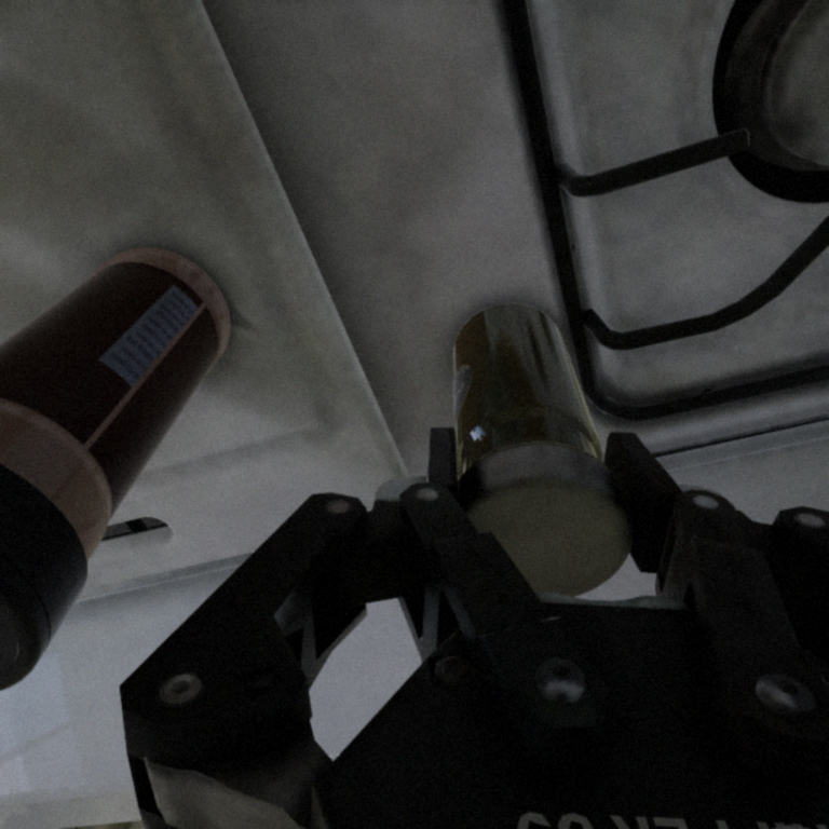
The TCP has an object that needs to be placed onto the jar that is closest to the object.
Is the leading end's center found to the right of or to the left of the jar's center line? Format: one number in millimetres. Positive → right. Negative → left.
0
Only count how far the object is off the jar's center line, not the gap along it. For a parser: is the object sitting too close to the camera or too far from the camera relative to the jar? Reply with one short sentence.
It is too close to the camera.
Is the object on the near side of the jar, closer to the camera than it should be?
Yes
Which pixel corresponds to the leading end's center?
[534, 508]
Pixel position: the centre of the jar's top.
[533, 492]
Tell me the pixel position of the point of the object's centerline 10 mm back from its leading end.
[538, 535]
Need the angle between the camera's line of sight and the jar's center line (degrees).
43
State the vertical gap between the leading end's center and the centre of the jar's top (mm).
11
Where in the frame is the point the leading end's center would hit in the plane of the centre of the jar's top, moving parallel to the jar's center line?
[529, 481]
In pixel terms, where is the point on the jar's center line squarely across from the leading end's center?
[538, 520]
